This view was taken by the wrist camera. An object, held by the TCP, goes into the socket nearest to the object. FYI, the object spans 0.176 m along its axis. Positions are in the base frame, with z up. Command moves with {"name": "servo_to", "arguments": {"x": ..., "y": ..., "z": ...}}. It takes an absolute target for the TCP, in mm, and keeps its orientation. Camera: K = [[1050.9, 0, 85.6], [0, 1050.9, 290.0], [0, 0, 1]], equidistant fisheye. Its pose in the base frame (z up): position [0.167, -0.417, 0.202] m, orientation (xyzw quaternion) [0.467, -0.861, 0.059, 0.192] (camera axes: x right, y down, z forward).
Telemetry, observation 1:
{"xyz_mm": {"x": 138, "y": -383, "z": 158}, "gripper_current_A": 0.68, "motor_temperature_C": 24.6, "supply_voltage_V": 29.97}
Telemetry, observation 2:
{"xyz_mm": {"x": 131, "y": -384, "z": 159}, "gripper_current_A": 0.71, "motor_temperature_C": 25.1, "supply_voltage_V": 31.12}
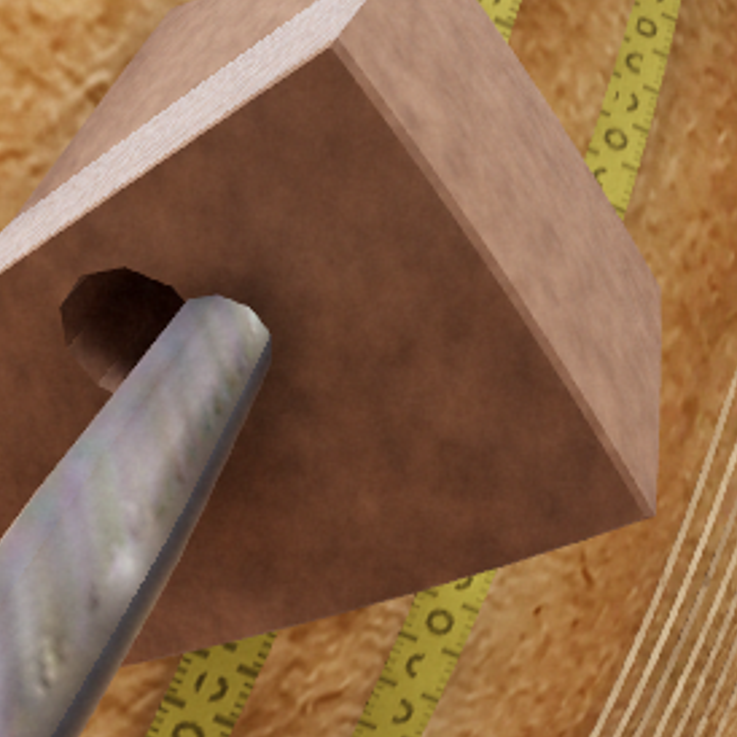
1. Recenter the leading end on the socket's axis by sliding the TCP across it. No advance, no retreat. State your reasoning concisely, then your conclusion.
Now at {"x": 131, "y": -384, "z": 159}
Move by {"x": 1, "y": 7, "z": -10}
x: 131 + 1 = 132
y: -384 + 7 = -377
z: 159 - 10 = 149
=> {"name": "servo_to", "arguments": {"x": 132, "y": -377, "z": 149}}

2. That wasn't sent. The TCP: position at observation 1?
{"x": 138, "y": -383, "z": 158}

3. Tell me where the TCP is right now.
{"x": 131, "y": -384, "z": 159}

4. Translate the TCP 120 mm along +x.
{"name": "servo_to", "arguments": {"x": 251, "y": -384, "z": 159}}
